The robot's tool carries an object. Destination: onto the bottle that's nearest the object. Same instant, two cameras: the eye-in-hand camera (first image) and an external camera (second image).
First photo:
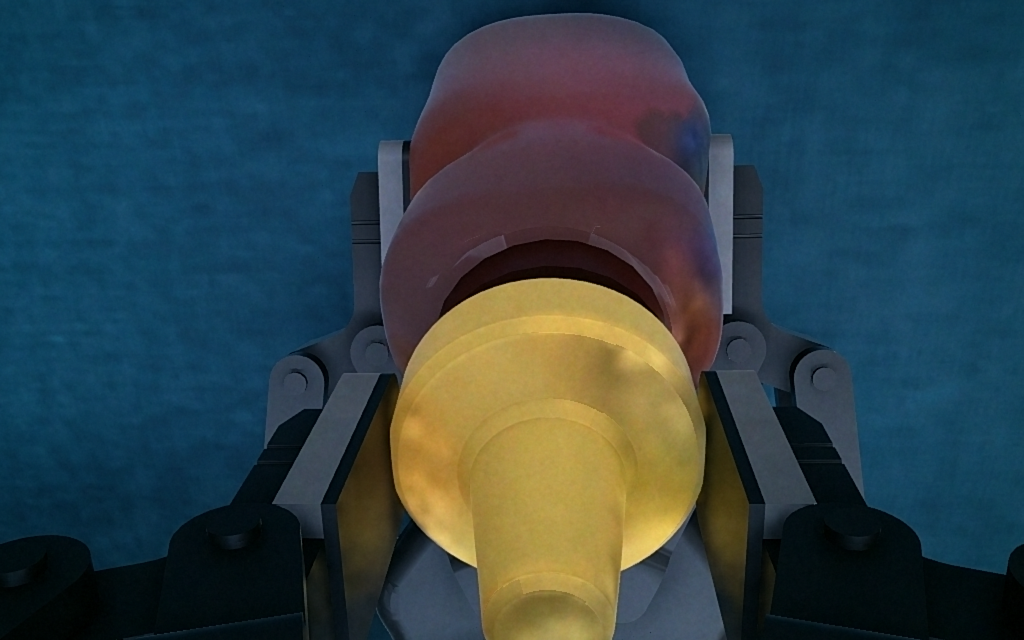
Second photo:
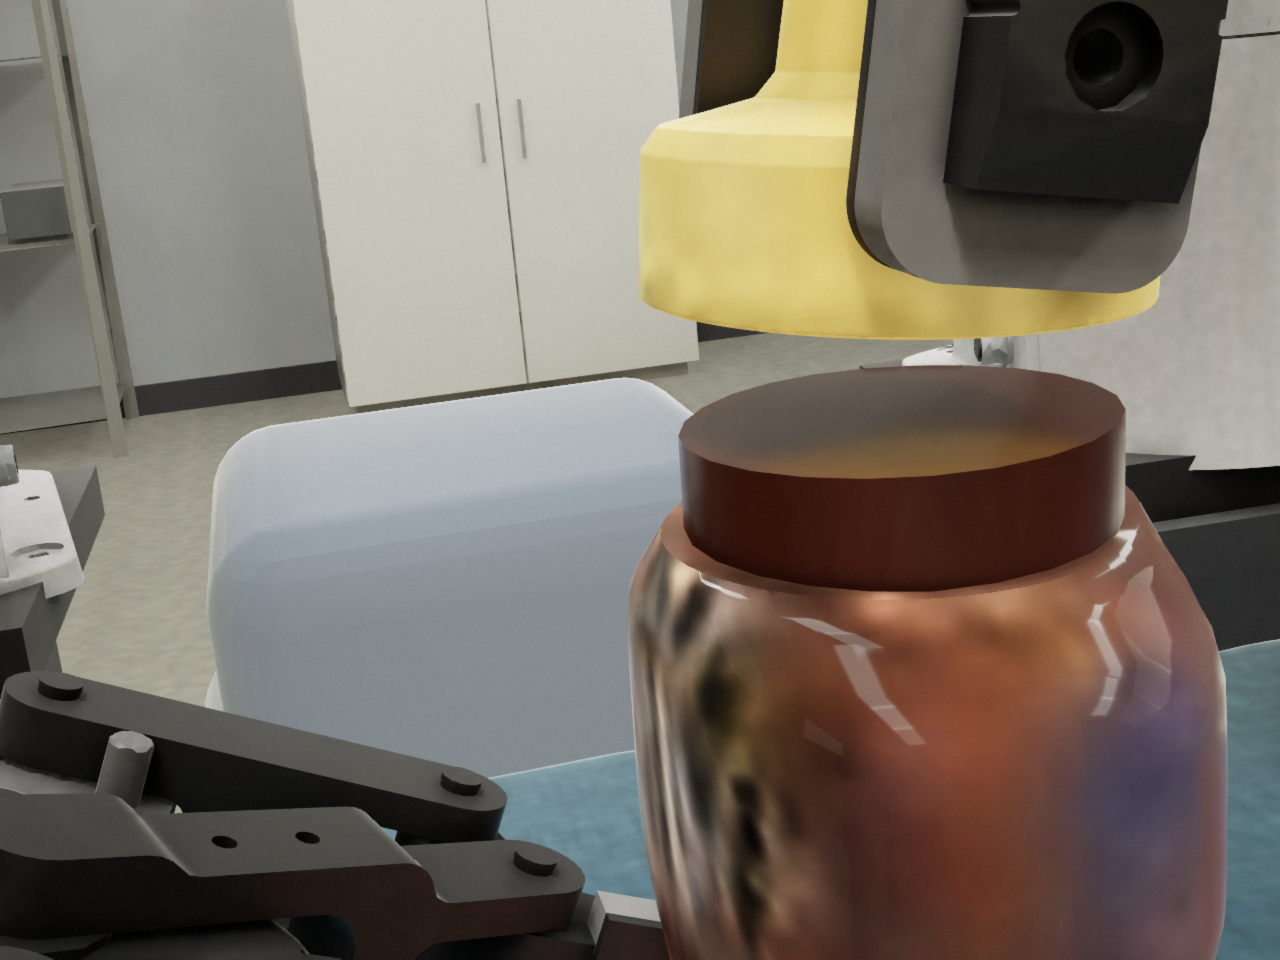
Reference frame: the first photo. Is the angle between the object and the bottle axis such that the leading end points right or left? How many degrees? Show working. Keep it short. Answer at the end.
Leading end at [547, 410]
30 mm back along its center line: [546, 549]
If it were straight, that would be at [544, 559]
The difference has a component of 2.3 px right
At about 8.64 px/mm, that's 2.3 / 8.64 = 0.3 mm
Its rear end leans asin(0.3 / 30) = 1° that way, so its leading end points left
Final answer: 1 deg left

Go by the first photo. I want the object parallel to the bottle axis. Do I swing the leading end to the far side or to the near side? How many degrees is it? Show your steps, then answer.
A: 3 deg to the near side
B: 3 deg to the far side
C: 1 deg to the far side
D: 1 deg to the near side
If it were straight, the object would be seen about 35° from end-on
It's seen about 32° from end-on
Its rear end leans 35 - 32 = 3° to the near side, so its leading end points to the far side
Final answer: A

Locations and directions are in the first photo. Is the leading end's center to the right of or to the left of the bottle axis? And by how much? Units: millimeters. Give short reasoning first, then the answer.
Leading end at [547, 410], bottle at [550, 375]
Gap along the axis ≈ 9.6 mm
Pushed straight on, it lands at [548, 373]
Its miss has a component of 2.3 px left
Scale that way ≈ 6.67 px/mm
Offset = 2.3 / 6.67 = 0.3 mm
Final answer: 0.3 mm left

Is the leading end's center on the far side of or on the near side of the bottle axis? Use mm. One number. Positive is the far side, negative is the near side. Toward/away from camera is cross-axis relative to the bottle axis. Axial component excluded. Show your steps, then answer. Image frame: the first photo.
The first photo: leading end at [547, 410], bottle at [550, 375]
The second photo: leading end at [892, 298], bottle at [895, 412]
Let g be the gap along the axis, d the offset away from the first photo's camera, and s the offset to the right in the first photo
s ≈ -0.3 mm
In the first photo it looks 5.0 mm out along the axis: 0.55 g + 0.84 d = 5.0
In the second photo it looks 9.4 mm out along the axis: 0.97 g - 0.08 d - 0.23 s = 9.4
Solving: g = 9.6 mm, d = -0.3 mm
Final answer: -0.3
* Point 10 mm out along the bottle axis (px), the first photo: [550, 413]
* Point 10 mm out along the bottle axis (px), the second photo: [889, 294]
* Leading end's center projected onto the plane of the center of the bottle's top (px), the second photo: [897, 411]
